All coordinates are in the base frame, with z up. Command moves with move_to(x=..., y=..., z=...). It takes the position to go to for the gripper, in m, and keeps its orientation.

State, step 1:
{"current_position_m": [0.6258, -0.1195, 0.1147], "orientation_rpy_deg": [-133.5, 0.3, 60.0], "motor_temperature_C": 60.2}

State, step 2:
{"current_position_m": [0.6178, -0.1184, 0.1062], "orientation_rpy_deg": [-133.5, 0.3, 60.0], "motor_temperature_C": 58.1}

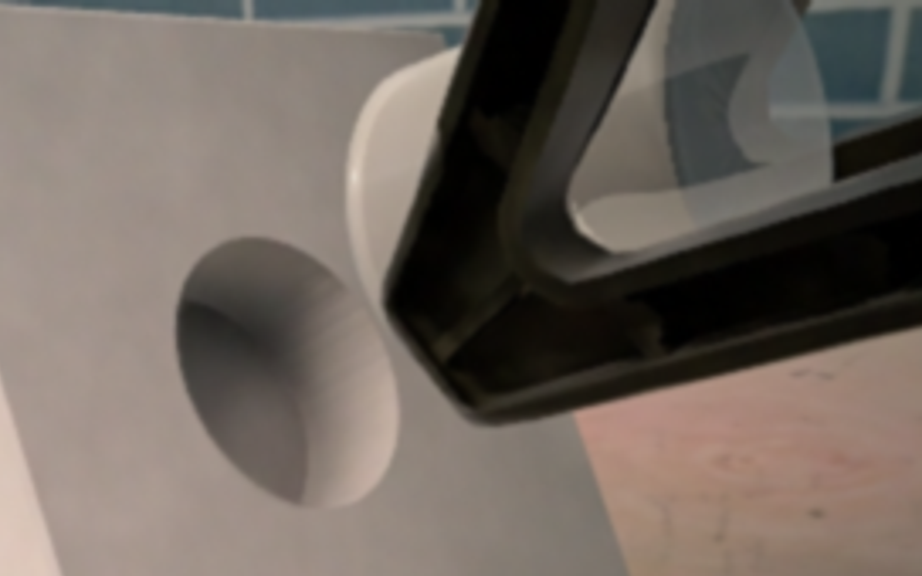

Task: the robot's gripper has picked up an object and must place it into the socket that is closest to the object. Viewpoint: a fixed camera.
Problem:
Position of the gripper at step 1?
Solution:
[0.6258, -0.1195, 0.1147]
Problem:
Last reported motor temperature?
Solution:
58.1 C
